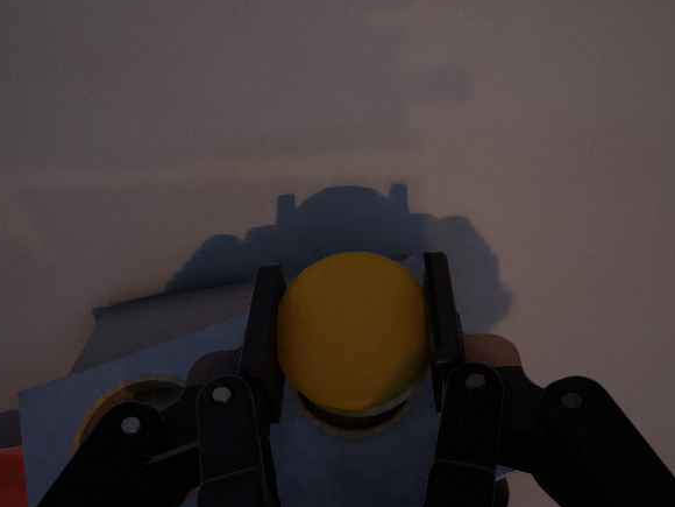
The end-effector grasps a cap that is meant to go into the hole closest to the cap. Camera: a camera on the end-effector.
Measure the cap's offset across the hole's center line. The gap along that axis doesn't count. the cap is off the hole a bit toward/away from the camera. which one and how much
toward, 5 mm

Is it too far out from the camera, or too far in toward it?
Too far in toward the camera, 5 mm.

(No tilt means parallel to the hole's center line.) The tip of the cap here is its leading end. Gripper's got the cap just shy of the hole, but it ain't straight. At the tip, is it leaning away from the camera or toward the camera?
Away

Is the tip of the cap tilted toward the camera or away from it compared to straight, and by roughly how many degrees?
Away from the camera, 5°

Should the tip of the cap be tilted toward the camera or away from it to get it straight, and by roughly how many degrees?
Toward the camera, 5°

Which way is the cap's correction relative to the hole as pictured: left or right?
Left

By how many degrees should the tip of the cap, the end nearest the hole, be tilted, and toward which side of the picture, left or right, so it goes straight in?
4° to the left

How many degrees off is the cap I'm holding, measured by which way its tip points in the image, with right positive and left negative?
4°
